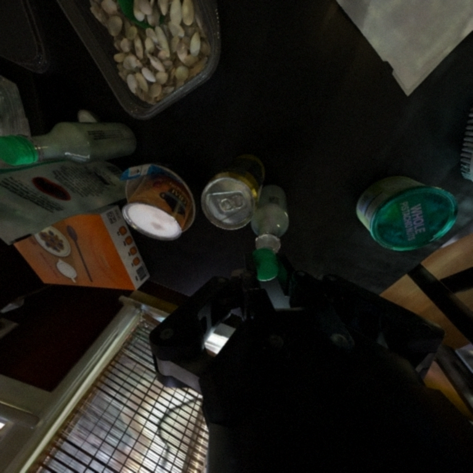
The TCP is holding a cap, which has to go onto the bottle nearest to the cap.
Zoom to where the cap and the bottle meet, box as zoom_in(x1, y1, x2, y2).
zoom_in(220, 200, 320, 300)
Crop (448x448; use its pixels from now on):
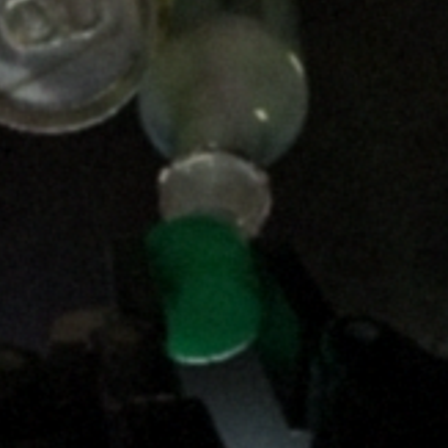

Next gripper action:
Tilt the cap's tail end 12° to the left and 2° toward the viewer, pivoting on its leading end. Shift the cap 3.7 mm to the right and 2.8 mm toward the viewer. Then slide it straight on.
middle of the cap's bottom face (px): (190, 259)
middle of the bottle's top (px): (210, 239)
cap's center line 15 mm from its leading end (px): (201, 308)
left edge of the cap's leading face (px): (133, 261)
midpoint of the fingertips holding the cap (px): (193, 278)
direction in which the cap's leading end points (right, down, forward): [-0.02, -0.55, 0.83]
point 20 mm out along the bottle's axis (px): (205, 298)
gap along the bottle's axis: 4.4 mm
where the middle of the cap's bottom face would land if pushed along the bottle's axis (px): (192, 247)
